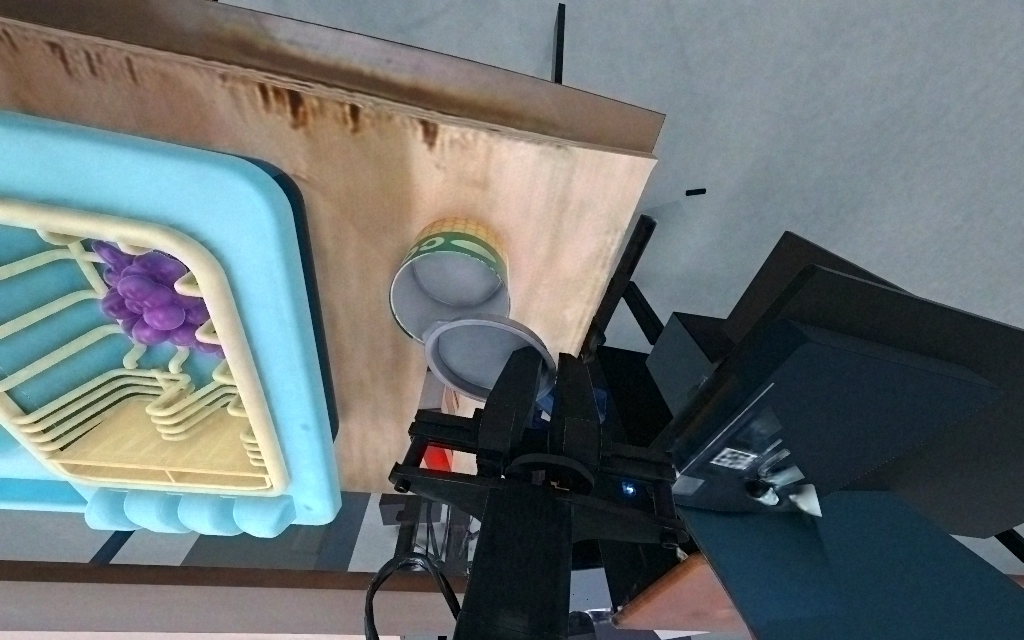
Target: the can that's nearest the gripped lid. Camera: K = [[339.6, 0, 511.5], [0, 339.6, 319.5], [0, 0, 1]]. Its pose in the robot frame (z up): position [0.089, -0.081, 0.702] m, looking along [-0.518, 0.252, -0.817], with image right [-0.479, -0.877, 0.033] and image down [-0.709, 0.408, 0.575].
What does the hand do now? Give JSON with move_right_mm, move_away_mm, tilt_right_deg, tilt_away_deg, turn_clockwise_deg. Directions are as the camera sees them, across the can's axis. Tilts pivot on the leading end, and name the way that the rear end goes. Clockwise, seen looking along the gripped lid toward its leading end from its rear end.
{"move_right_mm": -24.6, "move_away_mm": -7.4, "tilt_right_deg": 11, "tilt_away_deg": -12, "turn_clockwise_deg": 0}
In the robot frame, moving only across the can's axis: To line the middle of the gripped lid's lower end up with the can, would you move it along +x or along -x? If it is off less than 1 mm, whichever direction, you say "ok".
+x
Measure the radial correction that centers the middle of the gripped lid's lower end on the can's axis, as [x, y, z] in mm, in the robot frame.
[20.9, 15.0, 0.0]
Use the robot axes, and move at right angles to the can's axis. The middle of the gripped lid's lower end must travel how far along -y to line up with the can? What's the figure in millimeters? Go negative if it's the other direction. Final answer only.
-15.0
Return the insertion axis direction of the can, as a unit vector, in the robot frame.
[0.00, 0.00, -1.00]
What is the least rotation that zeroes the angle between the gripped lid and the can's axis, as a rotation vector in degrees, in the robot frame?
[16, 3, 0]
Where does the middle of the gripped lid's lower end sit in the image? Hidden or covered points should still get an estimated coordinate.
(493, 354)
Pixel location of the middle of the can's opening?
(451, 305)
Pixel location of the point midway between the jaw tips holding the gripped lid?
(550, 366)
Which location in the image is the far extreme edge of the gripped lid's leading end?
(489, 385)
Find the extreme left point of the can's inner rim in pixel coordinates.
(392, 298)
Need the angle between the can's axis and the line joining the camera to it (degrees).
33.5°
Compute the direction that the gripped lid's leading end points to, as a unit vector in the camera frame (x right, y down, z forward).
[0.19, -0.70, 0.69]
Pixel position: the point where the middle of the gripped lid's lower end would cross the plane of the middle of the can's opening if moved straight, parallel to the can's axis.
(494, 320)
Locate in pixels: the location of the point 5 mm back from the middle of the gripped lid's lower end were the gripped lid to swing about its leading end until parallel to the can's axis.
(493, 361)
